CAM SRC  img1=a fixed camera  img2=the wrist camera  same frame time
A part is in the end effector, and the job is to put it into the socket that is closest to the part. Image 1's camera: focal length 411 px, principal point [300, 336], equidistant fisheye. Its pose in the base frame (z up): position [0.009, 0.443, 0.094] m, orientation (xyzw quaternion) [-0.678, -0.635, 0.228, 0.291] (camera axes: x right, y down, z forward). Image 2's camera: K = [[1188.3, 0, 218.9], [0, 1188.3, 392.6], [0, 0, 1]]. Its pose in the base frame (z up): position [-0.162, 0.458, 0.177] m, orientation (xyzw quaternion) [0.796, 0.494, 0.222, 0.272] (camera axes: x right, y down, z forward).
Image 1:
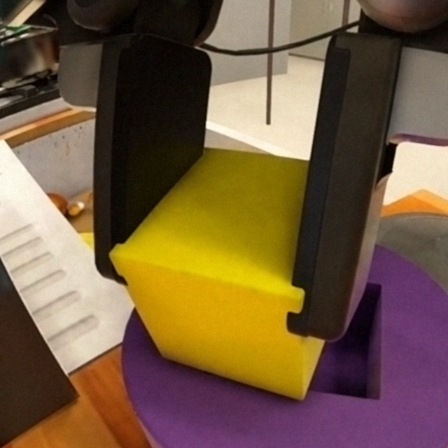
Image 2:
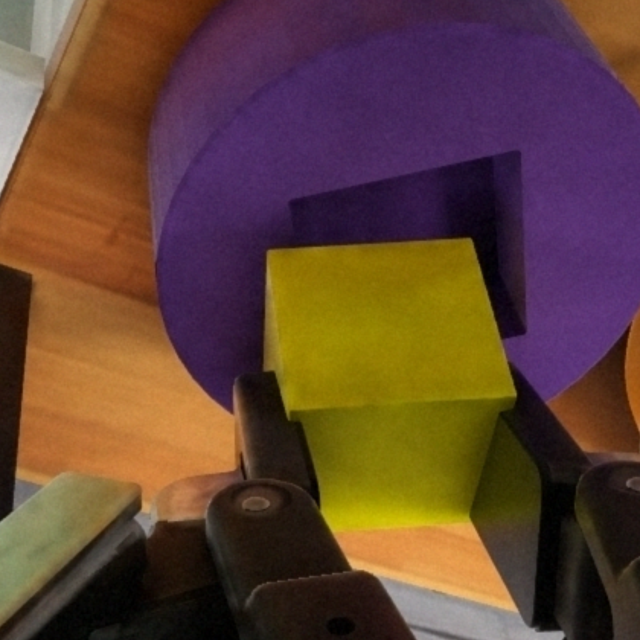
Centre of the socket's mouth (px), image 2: [413, 271]
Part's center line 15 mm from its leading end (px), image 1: [249, 264]
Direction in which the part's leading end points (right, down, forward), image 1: [0.01, 0.55, 0.84]

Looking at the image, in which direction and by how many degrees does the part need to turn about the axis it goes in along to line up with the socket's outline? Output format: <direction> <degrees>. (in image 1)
counterclockwise 10

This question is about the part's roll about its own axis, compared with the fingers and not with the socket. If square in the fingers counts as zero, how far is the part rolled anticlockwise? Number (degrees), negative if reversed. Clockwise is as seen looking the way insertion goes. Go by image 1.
0
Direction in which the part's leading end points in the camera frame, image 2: [-0.07, -0.78, 0.62]
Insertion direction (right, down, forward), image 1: [-0.06, 0.68, 0.73]

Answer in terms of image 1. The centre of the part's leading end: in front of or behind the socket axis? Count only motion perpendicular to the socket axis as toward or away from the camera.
In front

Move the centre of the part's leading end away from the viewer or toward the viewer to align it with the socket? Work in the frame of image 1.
Away
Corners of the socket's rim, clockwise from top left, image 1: [246, 265], [381, 284], [380, 400], [203, 373]

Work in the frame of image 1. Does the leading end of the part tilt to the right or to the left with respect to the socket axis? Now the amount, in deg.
Right, 4°

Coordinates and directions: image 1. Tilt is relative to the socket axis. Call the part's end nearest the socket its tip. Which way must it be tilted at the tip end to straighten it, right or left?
left

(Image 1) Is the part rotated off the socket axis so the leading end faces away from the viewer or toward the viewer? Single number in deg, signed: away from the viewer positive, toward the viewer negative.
10
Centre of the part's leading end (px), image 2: [360, 314]
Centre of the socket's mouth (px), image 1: [303, 323]
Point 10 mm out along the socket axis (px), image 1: [306, 286]
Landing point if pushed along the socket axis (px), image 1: [257, 328]
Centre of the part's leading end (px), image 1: [257, 316]
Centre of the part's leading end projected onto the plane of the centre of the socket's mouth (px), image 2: [356, 300]
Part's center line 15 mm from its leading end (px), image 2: [376, 393]
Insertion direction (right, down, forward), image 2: [-0.08, -0.65, 0.75]

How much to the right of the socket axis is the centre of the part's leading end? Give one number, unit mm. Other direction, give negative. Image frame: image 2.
-9
